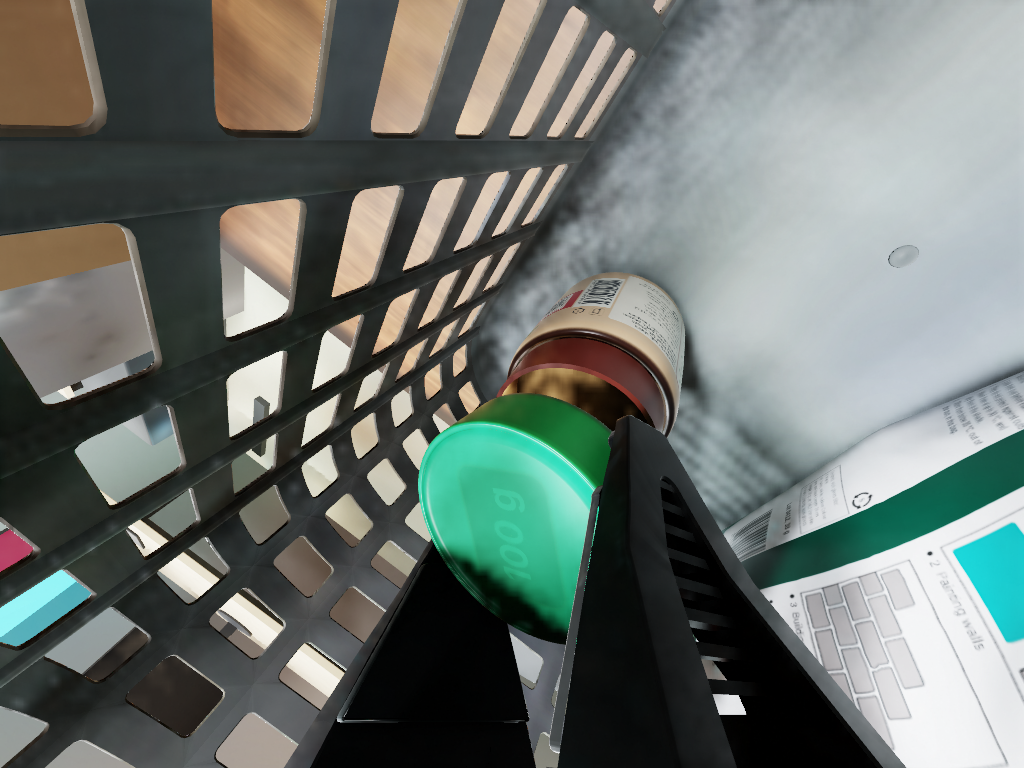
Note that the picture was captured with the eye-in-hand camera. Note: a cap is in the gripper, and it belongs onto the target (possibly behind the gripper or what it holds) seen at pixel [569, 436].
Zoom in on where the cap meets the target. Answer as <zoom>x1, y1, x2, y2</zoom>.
<zoom>370, 210, 730, 570</zoom>
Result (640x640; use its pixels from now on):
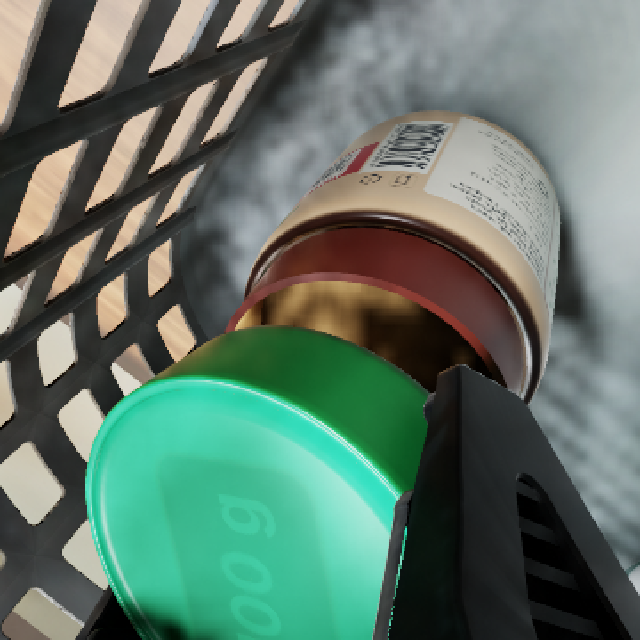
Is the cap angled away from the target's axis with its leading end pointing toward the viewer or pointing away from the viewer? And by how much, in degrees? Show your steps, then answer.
If it were straight, the cap would be seen about 54° from end-on
It's seen about 45° from end-on
Its back end leans 54 - 45 = 9° toward the viewer, so its leading end points away from the viewer
=> 9° away
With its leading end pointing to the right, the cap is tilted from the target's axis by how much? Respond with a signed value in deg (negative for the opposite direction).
12
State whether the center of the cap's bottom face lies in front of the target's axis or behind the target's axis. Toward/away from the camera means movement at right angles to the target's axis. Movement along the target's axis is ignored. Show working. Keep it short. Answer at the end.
Leading end at [309, 510], target at [354, 402]
Gap along the axis ≈ 25.8 mm
Pushed straight on, it lands at [352, 412]
Its miss has a component of 10.4 px away from the viewer
Scale that way ≈ 3.59 px/mm
Offset = 10.4 / 3.59 = 2.9 mm
=> behind
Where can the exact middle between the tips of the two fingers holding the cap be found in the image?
[288, 482]
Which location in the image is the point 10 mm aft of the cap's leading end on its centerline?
[279, 544]
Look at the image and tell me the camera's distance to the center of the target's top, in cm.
13.6 cm
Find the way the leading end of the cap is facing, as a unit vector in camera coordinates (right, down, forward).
[0.53, -0.31, 0.79]
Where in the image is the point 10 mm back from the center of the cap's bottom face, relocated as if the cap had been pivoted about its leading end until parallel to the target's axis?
[288, 557]
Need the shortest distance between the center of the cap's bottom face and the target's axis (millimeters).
2.9
